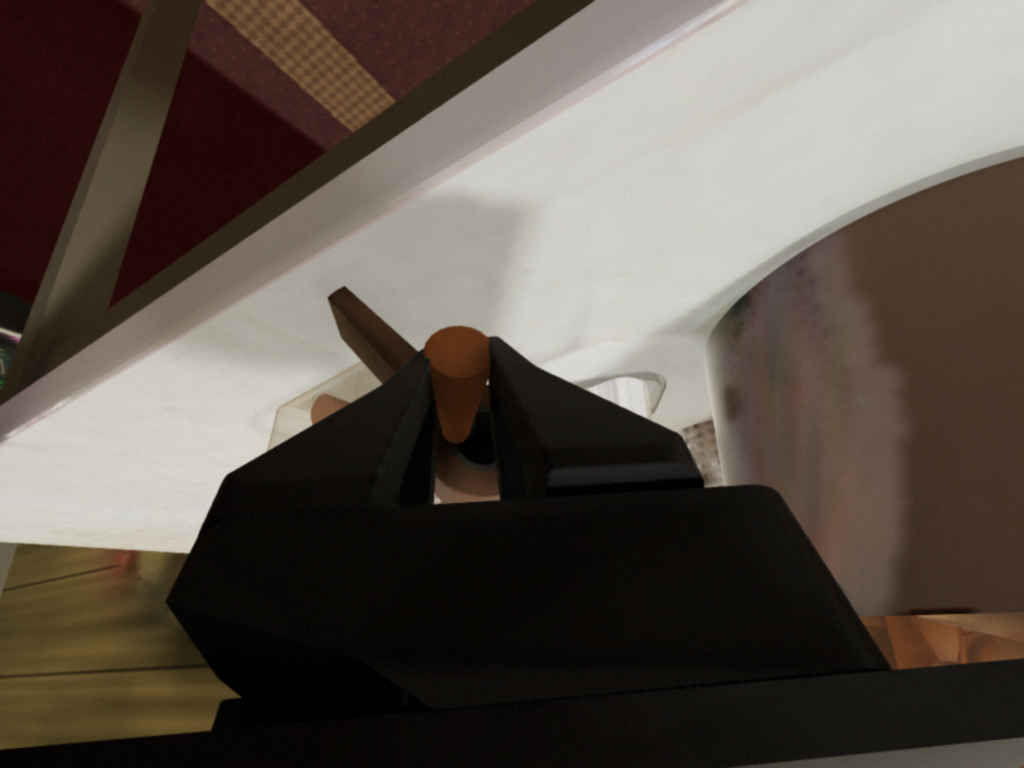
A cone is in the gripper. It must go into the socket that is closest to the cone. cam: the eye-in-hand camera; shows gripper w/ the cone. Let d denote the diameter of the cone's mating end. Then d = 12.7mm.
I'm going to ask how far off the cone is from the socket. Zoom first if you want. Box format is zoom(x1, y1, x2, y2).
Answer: zoom(380, 340, 550, 510)
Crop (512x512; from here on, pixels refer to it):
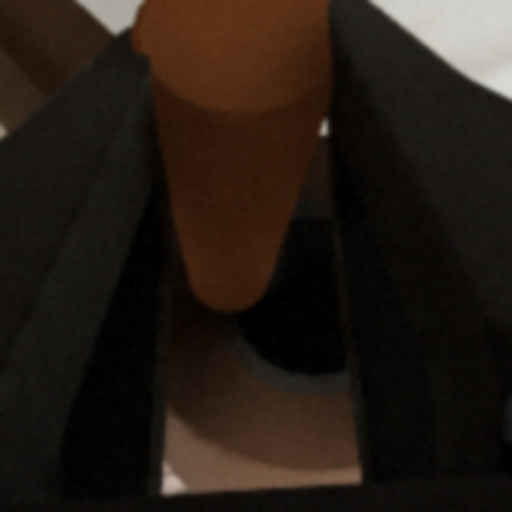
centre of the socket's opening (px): (314, 294)
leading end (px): (228, 283)
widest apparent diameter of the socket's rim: 166 px
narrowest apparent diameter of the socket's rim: 156 px
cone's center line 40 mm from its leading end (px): (240, 32)
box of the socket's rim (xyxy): [231, 217, 396, 374]
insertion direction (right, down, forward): [-0.12, 0.43, 0.90]
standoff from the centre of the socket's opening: 1.3 mm
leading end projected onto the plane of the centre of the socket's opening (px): (228, 288)
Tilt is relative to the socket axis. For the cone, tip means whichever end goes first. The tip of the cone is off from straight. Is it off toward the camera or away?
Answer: toward
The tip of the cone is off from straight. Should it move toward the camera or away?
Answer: away
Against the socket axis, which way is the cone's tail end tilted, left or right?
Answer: left
